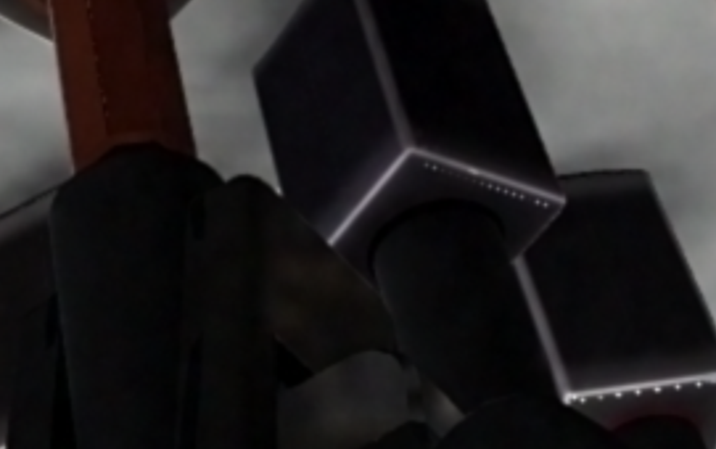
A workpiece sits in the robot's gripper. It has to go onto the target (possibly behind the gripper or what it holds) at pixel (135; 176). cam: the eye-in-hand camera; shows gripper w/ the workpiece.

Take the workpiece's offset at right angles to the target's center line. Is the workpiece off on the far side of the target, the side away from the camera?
No

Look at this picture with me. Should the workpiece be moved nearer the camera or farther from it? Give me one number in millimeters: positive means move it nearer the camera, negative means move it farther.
-2.9 mm

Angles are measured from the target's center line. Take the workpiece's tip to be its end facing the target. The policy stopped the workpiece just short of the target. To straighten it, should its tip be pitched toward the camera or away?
Its tip should be pitched away from the camera.
